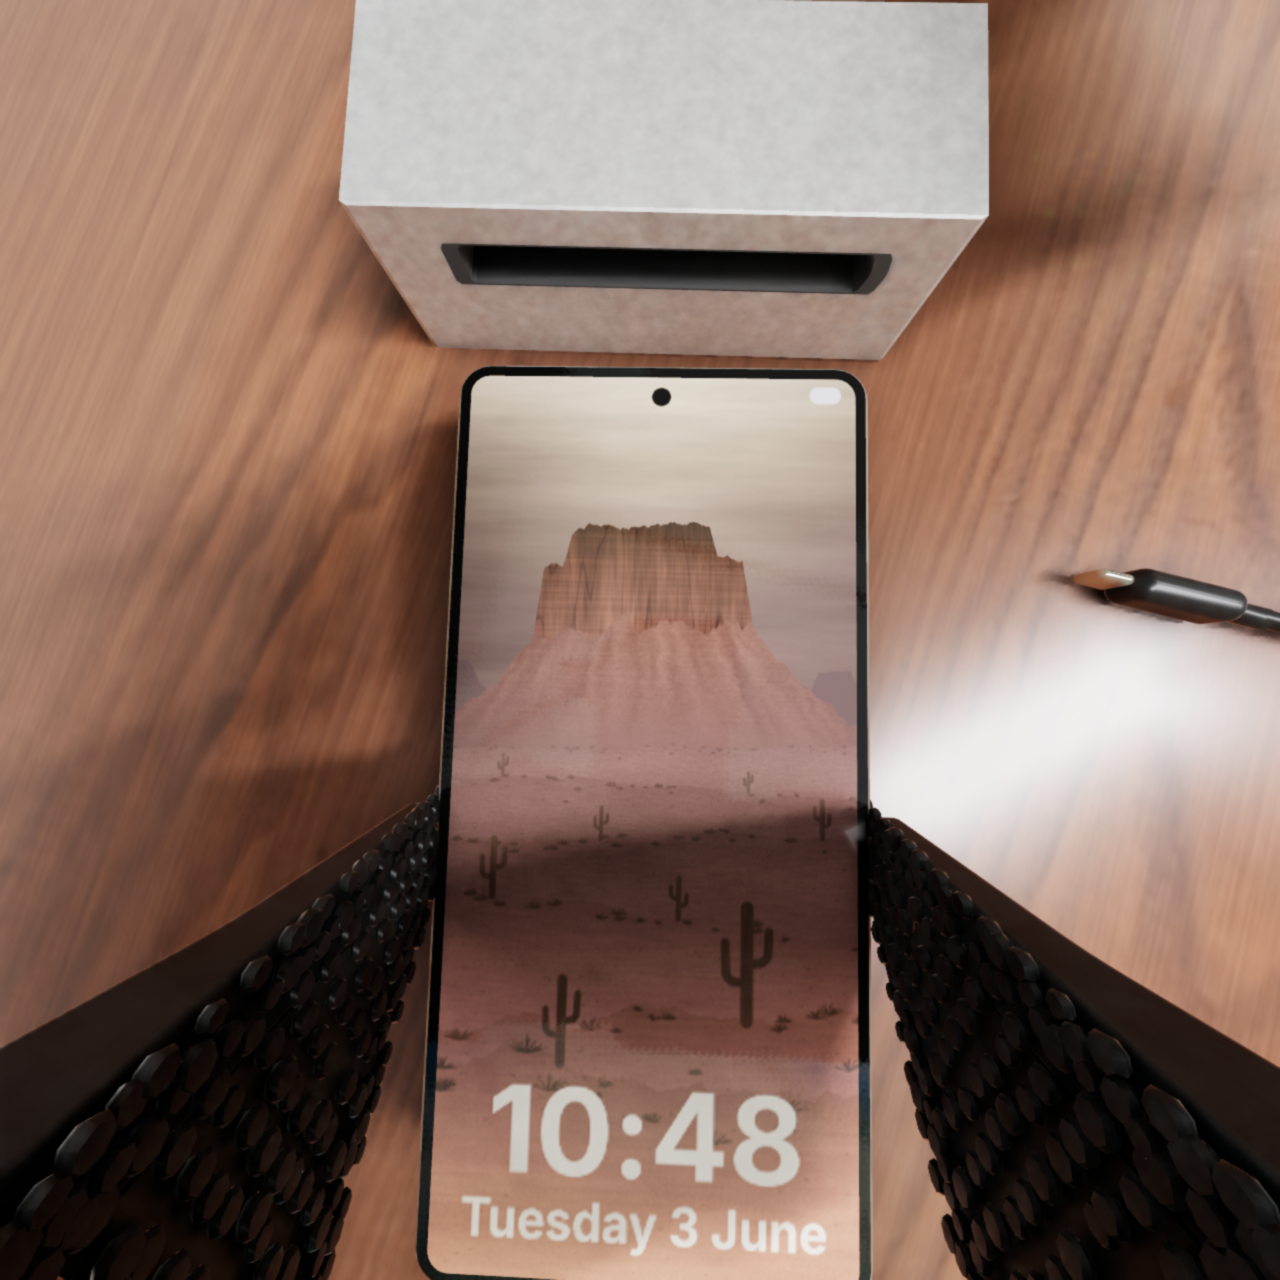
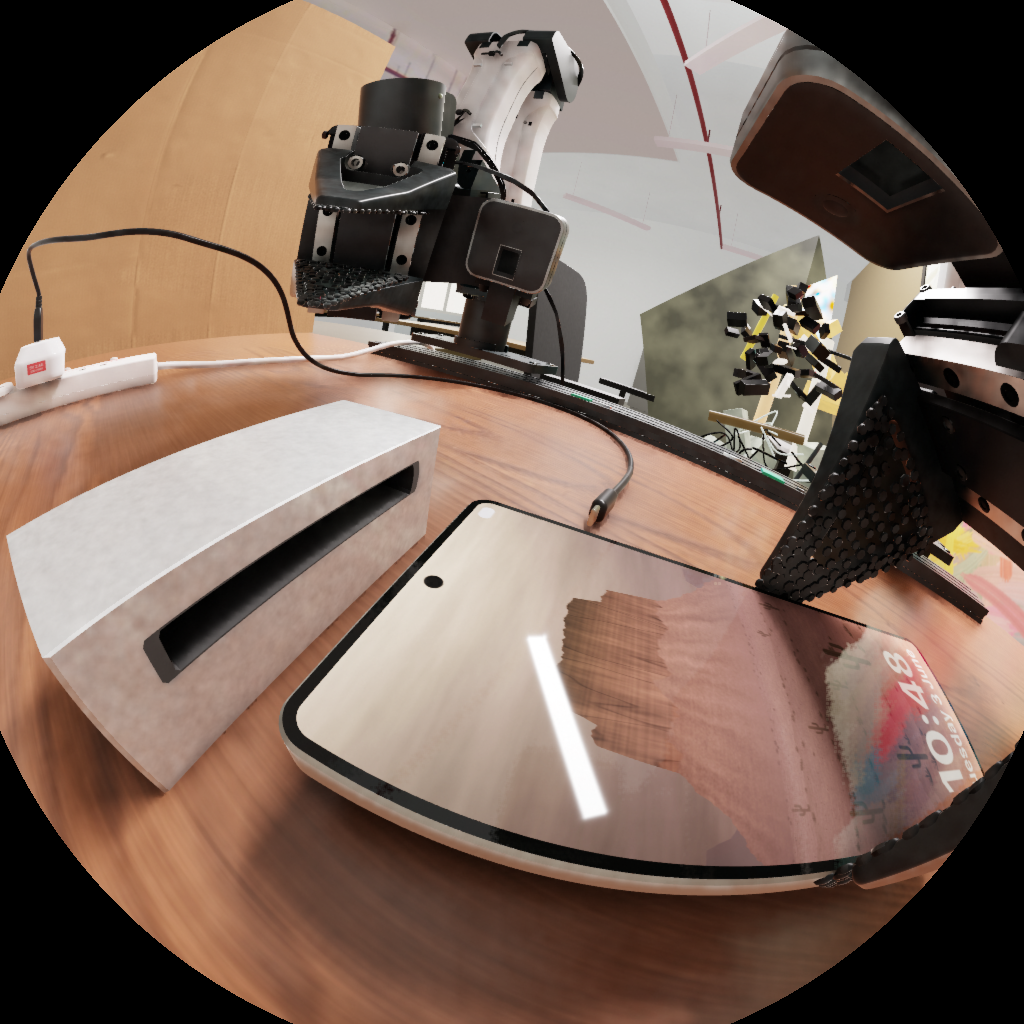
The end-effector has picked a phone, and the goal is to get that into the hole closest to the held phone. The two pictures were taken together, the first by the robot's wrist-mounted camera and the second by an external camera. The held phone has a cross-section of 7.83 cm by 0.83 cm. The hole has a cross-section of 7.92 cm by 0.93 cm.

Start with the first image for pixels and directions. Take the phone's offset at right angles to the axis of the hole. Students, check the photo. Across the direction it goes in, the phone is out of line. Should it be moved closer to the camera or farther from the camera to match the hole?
Closer

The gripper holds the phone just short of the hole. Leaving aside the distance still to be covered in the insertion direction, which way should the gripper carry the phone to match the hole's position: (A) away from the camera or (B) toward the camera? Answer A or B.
B
